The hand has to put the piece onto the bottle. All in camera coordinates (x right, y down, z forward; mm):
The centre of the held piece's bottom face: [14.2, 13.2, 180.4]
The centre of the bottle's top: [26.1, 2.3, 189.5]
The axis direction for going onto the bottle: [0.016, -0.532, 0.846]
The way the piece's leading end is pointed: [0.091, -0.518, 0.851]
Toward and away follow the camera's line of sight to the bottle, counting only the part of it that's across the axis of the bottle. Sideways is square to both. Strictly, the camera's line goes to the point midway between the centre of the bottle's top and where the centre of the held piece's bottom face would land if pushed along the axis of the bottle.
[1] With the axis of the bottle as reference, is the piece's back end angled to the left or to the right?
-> left
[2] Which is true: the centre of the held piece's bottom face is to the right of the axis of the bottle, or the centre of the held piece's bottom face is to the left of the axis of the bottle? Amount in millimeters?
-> left, 12 mm
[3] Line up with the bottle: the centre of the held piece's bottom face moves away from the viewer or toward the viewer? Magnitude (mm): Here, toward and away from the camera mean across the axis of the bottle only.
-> toward, 2 mm
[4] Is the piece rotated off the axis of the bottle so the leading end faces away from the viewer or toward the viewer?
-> away
